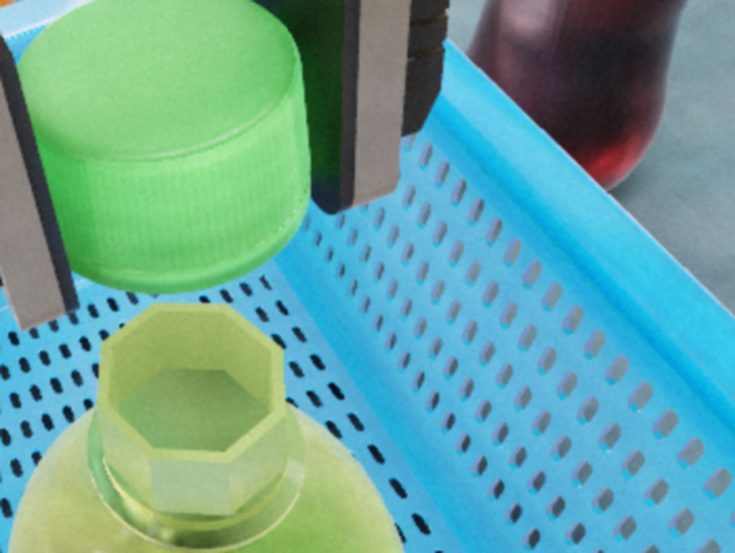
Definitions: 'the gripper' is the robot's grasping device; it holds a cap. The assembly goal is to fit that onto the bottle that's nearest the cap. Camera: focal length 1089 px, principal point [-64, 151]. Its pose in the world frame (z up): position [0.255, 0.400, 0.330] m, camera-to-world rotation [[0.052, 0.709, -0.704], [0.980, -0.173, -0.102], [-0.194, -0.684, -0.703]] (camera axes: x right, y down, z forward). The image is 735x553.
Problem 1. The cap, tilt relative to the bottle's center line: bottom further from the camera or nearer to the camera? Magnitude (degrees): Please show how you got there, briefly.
If it were straight, the cap would be seen about 41° from end-on
It's seen about 45° from end-on
Its tail end leans 45 - 41 = 4° further from the camera, so its bottom points nearer to the camera
Answer: 4 deg nearer
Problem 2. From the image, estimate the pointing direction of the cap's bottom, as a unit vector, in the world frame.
[0.07, 0.03, -1.00]
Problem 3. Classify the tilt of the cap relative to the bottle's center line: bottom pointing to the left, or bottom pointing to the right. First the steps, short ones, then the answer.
Bottom at [166, 189]
10 mm back along its center line: [157, 123]
If it were straight, that would be at [161, 127]
The difference has a component of 4.2 px to the left
At about 9.63 px/mm, that's 4.2 / 9.63 = 0.4 mm
Its tail end leans asin(0.4 / 10) = 2° that way, so its bottom points to the right
Answer: right
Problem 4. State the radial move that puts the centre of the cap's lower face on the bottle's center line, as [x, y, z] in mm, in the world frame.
[4.5, 0.7, 0.0]
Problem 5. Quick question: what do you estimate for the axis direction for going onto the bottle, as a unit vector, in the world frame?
[0.00, 0.00, -1.00]
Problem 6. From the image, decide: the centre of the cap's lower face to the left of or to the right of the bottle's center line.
left
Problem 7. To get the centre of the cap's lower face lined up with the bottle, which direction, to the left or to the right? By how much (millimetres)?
1.4 mm right
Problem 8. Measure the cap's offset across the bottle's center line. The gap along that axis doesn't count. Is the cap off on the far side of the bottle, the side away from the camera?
Yes
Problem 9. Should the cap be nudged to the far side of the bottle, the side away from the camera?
No
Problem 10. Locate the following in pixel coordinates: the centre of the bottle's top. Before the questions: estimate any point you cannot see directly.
[189, 377]
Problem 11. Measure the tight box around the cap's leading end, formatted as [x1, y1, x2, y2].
[31, 99, 310, 295]
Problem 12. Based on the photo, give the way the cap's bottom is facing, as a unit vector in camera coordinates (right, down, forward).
[0.23, 0.72, 0.65]
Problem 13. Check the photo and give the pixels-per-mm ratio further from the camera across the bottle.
6.7
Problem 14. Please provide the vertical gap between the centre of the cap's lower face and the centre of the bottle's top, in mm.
32.1
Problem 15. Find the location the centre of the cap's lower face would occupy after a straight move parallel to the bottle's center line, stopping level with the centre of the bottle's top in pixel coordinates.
[177, 349]
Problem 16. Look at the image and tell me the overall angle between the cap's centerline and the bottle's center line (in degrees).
4
